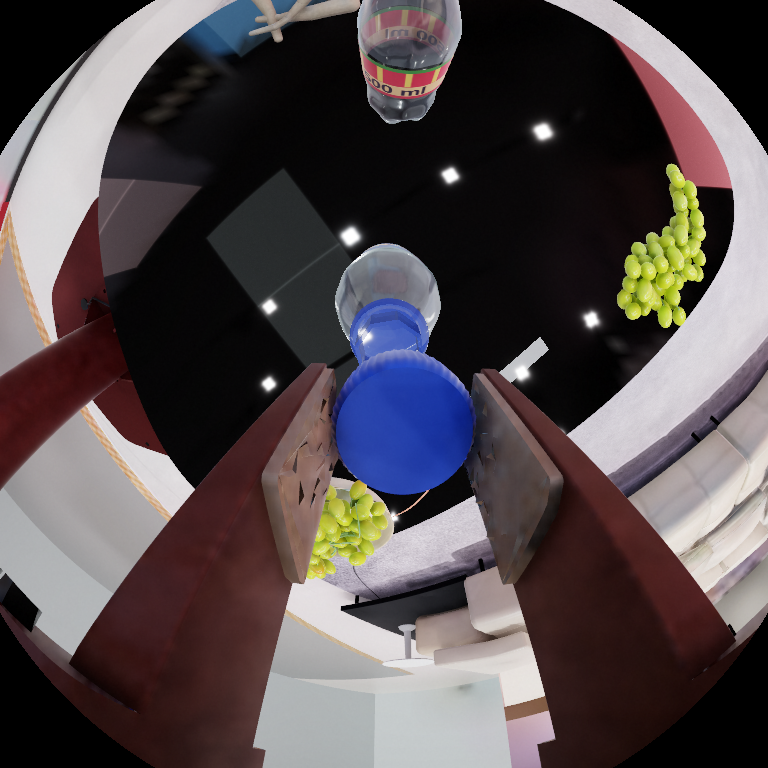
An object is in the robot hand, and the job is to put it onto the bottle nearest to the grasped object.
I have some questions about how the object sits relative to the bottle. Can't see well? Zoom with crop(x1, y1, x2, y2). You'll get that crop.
crop(290, 240, 560, 510)
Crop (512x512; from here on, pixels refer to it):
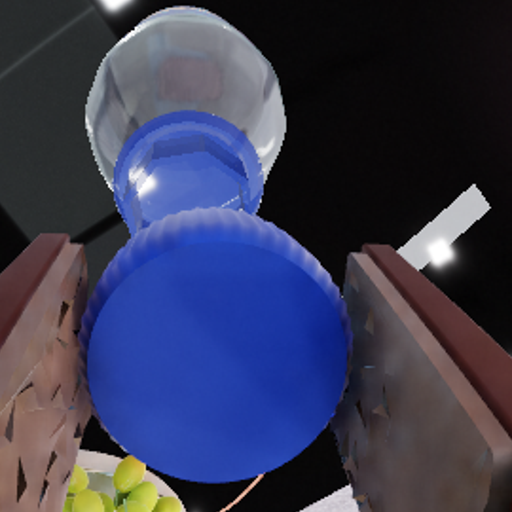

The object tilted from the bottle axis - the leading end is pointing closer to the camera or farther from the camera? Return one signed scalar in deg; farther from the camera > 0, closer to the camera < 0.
15

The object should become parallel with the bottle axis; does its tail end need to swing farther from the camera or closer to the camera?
Farther

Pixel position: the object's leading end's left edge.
(93, 331)

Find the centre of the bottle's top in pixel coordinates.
(189, 214)

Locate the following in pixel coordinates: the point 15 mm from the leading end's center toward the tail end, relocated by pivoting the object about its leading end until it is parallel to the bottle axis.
(217, 400)

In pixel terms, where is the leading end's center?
(211, 324)

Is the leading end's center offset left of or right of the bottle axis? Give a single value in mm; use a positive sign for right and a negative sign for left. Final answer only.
2

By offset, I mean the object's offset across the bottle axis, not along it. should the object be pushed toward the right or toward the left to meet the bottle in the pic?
toward the left

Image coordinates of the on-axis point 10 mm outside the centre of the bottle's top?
(190, 236)

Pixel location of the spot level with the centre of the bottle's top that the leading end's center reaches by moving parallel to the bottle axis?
(201, 214)
